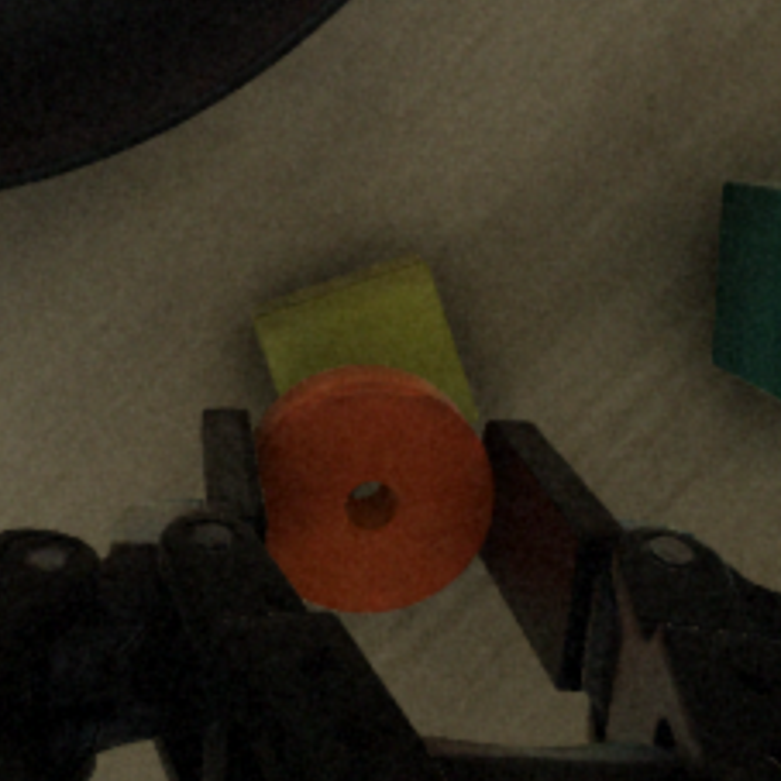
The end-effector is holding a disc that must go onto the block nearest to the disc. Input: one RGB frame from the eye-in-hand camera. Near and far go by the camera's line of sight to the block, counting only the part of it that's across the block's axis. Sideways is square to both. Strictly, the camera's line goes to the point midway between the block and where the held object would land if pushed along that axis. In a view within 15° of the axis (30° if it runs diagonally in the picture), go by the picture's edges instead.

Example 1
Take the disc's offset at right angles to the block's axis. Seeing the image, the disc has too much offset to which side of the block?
The left
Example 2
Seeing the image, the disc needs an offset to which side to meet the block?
The right
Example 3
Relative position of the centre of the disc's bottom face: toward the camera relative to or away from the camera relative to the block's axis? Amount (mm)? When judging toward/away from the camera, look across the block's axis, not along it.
8.6 mm away
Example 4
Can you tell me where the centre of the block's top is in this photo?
[366, 370]
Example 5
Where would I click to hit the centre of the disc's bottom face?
[358, 473]
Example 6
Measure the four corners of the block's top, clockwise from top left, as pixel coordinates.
[250, 318], [427, 258], [482, 423], [307, 480]
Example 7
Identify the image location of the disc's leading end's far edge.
[406, 569]
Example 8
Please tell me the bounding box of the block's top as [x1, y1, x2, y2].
[250, 258, 482, 480]
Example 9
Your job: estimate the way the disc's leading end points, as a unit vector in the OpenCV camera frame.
[0.00, -0.23, 0.97]
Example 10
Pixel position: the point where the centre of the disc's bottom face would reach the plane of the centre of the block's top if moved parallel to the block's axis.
[342, 435]
